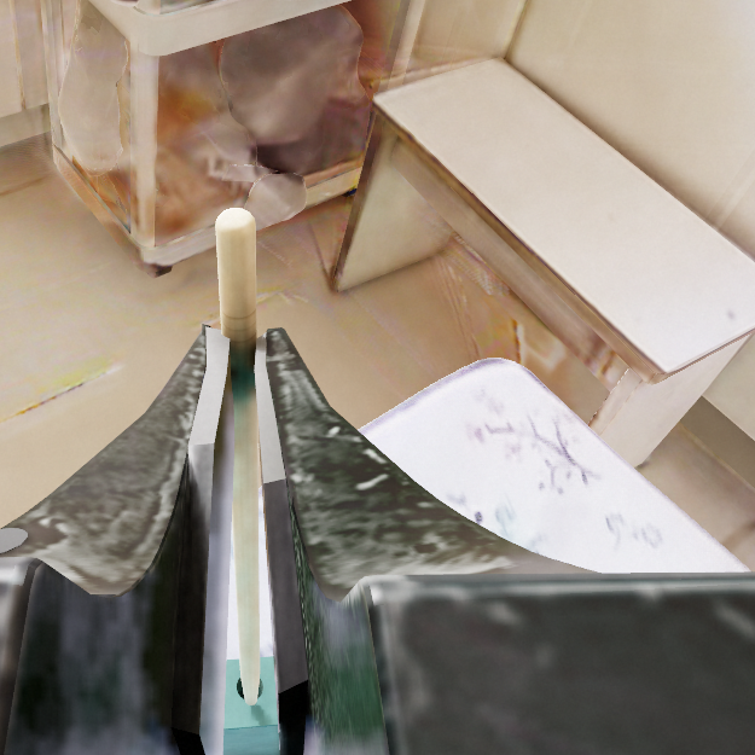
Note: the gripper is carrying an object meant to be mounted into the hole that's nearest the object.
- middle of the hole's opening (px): (249, 686)
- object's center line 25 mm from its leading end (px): (250, 669)
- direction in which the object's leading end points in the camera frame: [0.02, 0.67, 0.74]

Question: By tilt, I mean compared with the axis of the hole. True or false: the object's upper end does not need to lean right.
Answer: false

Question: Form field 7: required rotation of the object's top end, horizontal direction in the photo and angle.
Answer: Right, 7°
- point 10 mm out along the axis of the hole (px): (253, 676)

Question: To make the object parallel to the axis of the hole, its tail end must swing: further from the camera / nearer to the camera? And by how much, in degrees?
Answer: 0°

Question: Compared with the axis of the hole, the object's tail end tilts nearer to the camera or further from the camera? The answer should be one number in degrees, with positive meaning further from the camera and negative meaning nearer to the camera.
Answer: 0
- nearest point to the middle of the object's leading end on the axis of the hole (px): (250, 684)

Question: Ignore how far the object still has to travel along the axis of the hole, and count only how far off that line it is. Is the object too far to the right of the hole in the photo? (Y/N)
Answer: Y

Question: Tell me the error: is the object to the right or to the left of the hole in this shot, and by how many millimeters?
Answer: To the right, 1.5 millimeters
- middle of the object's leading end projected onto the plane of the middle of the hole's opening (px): (250, 702)

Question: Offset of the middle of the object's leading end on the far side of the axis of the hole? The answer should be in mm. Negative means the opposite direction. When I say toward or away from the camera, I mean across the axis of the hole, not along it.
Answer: -4.3
